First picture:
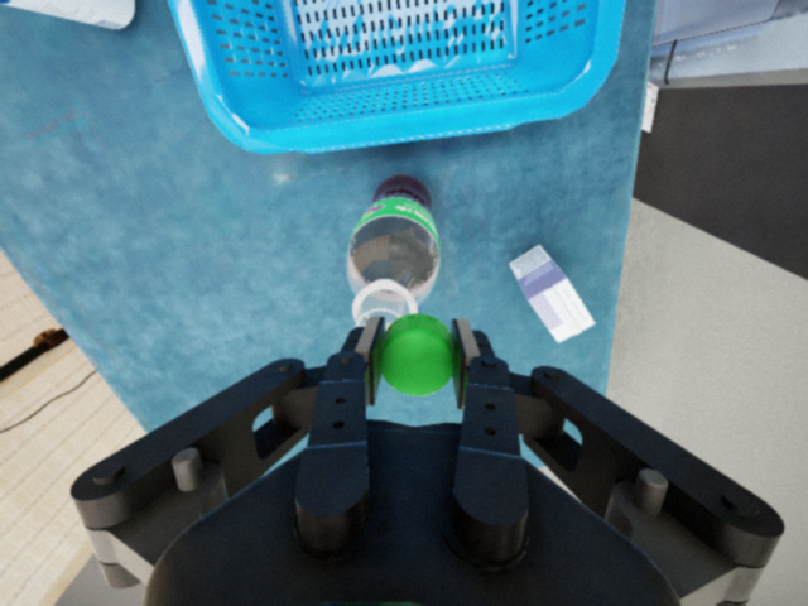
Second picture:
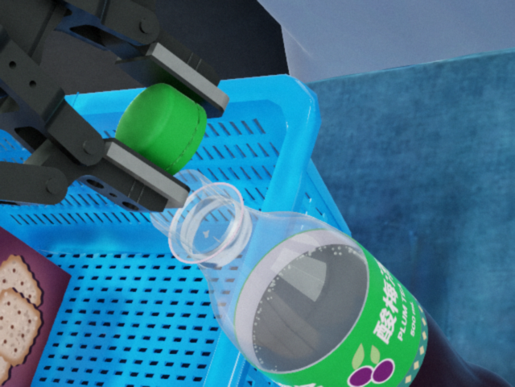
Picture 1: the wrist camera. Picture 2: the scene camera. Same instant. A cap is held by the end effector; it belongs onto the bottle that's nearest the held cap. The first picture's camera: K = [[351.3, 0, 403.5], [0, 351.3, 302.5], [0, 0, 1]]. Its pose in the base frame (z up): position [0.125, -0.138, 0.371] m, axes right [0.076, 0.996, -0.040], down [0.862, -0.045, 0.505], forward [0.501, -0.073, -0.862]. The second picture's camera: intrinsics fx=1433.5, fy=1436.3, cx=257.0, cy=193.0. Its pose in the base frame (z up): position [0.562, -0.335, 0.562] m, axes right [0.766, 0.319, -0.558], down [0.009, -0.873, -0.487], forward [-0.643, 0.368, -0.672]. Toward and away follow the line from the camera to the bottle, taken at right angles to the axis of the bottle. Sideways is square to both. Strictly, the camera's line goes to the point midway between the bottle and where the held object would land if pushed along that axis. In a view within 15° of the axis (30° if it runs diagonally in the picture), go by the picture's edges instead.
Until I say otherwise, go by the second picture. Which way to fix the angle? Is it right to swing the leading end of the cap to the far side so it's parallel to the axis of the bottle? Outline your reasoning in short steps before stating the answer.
Leading end at [176, 142]
10 mm back along its center line: [155, 128]
If it were straight, that would be at [159, 127]
The difference has a component of 3.0 px to the far side
At about 1.77 px/mm, that's 3.0 / 1.77 = 1.7 mm
Its rear end leans asin(1.7 / 10) = 10° that way, so its leading end points to the near side
=> Yes

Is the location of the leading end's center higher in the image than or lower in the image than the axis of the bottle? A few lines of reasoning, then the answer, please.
Leading end at [176, 142], bottle at [177, 199]
Gap along the axis ≈ 11.3 mm
Pushed straight on, it lands at [195, 158]
Its miss has a component of 42.9 px toward the top of the picture
Scale that way ≈ 2.84 px/mm
Offset = 42.9 / 2.84 = 15.1 mm
=> Higher
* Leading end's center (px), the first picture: [417, 346]
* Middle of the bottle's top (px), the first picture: [381, 331]
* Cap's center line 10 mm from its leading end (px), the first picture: [417, 357]
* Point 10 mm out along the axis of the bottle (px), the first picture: [379, 344]
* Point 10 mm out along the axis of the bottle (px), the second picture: [160, 185]
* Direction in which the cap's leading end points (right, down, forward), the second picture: [0.70, 0.48, 0.53]
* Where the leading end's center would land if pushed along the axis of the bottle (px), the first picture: [417, 331]

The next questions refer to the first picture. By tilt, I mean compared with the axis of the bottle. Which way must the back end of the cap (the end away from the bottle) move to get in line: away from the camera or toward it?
Away from the camera

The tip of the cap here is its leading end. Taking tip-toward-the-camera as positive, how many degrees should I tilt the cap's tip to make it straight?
11 degrees
